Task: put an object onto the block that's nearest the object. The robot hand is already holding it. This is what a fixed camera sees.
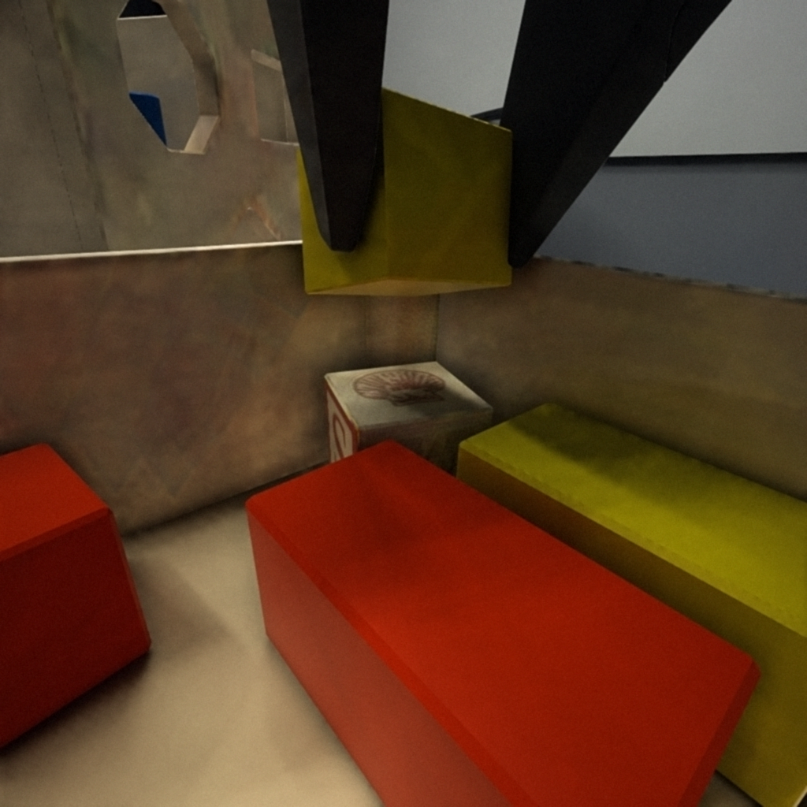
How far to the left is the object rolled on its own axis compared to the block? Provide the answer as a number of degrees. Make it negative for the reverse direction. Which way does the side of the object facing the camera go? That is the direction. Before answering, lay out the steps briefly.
Across its lower end, its midline runs from x=340, y=287 to x=459, y=291
Matched to the block, that would run from x=331, y=289 to x=471, y=289
So it's rolled about 17° to the right
Answer: -17
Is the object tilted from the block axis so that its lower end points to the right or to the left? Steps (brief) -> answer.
Lower end at x=405, y=289
20 mm back along its center line: x=402, y=180
If it were straight, that would be at x=408, y=175
The difference has a component of 5.9 px to the left
At about 5.48 px/mm, that's 5.9 / 5.48 = 1.1 mm
Its back end leans asin(1.1 / 20) = 3° that way, so its lower end points to the right
Answer: right
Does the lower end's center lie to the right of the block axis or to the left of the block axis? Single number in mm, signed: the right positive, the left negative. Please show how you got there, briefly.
Lower end at x=405, y=289, block at x=403, y=388
Gap along the axis ≈ 22.3 mm
Pushed straight on, it lands at x=402, y=394
Its miss has a component of 0.3 px to the left
Scale that way ≈ 4.6 px/mm
Offset = 0.3 / 4.6 = 0.1 mm
Answer: -0.1
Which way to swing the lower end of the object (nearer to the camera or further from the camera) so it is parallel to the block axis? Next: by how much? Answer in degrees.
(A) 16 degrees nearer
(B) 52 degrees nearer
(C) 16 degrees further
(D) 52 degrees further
C
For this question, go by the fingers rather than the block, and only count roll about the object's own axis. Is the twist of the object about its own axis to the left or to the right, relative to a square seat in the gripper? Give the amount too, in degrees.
right, 14 degrees
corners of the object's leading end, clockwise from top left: x=304, y=293, x=387, y=279, x=513, y=285, x=416, y=296
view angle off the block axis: 67 degrees
